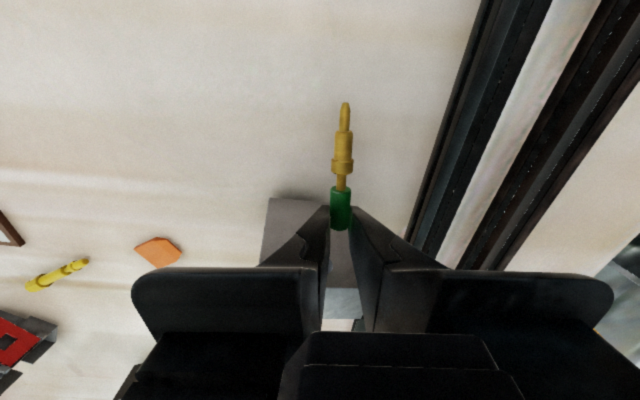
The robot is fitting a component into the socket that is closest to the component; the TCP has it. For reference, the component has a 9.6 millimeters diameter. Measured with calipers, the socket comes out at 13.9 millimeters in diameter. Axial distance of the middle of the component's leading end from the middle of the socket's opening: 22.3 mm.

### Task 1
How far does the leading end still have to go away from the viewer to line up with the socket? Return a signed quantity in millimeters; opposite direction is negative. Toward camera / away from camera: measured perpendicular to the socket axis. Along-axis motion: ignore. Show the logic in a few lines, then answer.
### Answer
Leading end at (338, 226), socket at (319, 264)
Gap along the axis ≈ 22.3 mm
Pushed straight in, it lands at (329, 257)
Its miss has a component of 8.8 px away from the viewer
Scale that way ≈ 1.4 px/mm
Offset = 8.8 / 1.4 = 6.3 mm
Answer: -6.3

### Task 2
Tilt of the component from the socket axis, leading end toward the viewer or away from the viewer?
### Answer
toward

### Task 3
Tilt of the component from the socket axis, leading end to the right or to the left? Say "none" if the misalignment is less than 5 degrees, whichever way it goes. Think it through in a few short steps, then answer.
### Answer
Leading end at (338, 226)
50 mm back along its center line: (344, 118)
If it were straight, that would be at (367, 123)
The difference has a component of 23.5 px to the left
At about 2.6 px/mm, that's 23.5 / 2.6 = 9.0 mm
Its back end leans asin(9.0 / 50) = 10° that way, so its leading end points to the right
Answer: right

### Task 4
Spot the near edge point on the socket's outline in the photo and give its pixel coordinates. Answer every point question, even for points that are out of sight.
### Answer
(316, 274)

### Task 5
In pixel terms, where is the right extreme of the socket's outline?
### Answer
(332, 267)

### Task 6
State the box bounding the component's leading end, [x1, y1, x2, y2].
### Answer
[328, 221, 348, 231]

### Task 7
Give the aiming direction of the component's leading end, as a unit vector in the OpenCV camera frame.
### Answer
[-0.01, 0.90, 0.44]

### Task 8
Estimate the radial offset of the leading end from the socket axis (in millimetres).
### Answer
7.6 mm
